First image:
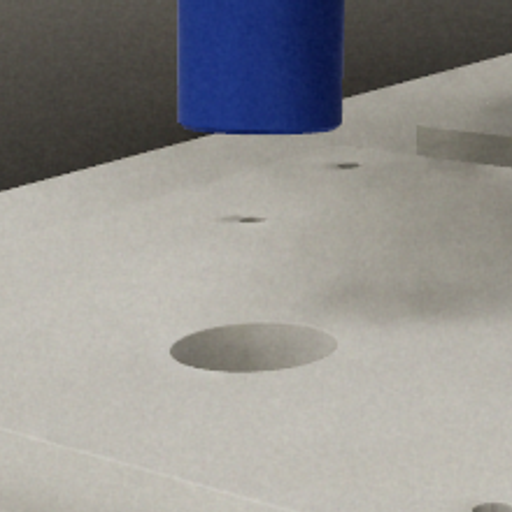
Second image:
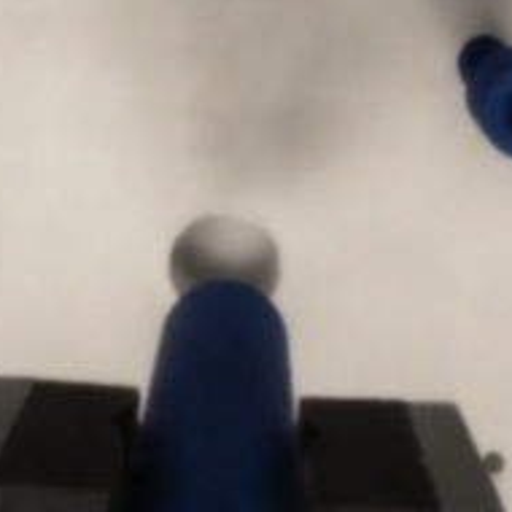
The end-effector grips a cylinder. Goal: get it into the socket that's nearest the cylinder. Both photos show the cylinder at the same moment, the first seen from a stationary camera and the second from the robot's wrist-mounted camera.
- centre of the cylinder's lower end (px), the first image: [259, 127]
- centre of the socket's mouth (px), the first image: [253, 345]
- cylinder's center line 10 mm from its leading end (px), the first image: [261, 19]
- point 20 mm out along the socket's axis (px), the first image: [244, 145]
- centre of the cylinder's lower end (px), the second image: [224, 344]
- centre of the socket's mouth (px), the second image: [224, 266]
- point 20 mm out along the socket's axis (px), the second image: [220, 353]
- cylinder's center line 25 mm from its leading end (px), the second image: [214, 485]
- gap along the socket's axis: 21 mm
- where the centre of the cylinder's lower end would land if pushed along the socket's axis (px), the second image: [228, 253]
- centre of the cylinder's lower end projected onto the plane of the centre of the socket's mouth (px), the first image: [269, 340]
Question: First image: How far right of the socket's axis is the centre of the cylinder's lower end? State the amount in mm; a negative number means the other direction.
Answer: 2
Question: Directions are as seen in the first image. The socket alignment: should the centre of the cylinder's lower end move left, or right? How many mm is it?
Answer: left, 2 mm
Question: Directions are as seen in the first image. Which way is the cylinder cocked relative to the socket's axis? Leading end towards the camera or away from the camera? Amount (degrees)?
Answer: towards, 6°
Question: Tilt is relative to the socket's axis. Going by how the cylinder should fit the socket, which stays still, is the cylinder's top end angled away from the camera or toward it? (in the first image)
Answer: The top end is angled 6 degrees away from the camera.
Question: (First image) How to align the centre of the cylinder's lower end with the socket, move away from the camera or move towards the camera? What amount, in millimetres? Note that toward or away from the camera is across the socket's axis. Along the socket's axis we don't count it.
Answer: towards, 1 mm
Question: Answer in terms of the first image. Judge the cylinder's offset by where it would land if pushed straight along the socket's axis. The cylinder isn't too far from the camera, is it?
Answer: Yes, it is.
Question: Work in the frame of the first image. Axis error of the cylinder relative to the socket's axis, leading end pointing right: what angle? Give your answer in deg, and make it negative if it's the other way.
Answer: -3
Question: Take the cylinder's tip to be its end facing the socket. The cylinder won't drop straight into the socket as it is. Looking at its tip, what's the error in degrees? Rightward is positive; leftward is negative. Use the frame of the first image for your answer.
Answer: -3°
